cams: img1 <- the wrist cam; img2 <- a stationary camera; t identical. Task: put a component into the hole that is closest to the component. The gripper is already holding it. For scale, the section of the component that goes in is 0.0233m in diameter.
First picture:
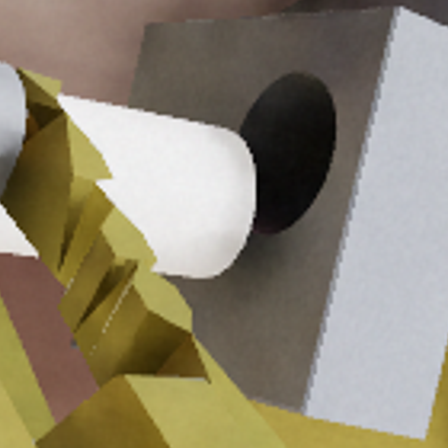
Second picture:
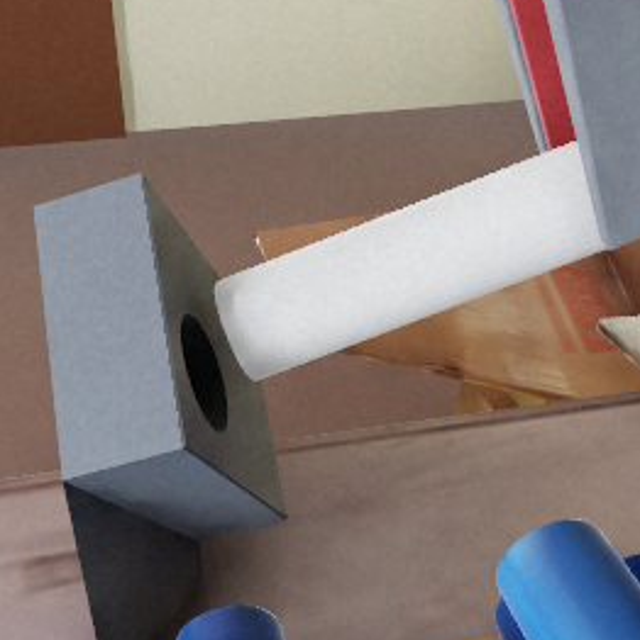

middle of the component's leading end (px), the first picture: (215, 204)
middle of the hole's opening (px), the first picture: (281, 153)
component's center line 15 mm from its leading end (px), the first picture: (132, 190)
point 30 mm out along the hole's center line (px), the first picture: (119, 99)
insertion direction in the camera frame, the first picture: [0.78, 0.19, 0.59]
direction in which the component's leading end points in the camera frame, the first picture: [0.80, 0.09, 0.59]
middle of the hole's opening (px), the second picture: (205, 373)
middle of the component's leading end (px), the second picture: (234, 332)
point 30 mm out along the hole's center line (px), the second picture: (340, 335)
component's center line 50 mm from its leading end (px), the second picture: (448, 251)
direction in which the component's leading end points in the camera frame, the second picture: [-0.94, 0.34, 0.10]
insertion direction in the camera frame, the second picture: [-0.96, 0.25, 0.13]
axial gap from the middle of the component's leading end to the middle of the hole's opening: 6.5 mm
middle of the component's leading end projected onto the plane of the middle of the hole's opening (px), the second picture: (206, 340)
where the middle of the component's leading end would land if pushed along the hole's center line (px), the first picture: (248, 213)
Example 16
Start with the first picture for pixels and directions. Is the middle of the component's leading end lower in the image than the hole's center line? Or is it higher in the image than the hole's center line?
lower
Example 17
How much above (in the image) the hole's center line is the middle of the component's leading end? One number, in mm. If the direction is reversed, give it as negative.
-10.5
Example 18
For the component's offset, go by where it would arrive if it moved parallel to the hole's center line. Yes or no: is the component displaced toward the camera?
No
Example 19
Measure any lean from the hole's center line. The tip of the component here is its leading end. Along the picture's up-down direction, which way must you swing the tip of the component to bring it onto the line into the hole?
Downward
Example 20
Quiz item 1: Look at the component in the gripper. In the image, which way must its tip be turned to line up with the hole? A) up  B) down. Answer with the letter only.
B
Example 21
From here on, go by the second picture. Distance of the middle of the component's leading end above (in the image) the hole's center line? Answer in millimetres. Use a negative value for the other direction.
6.7
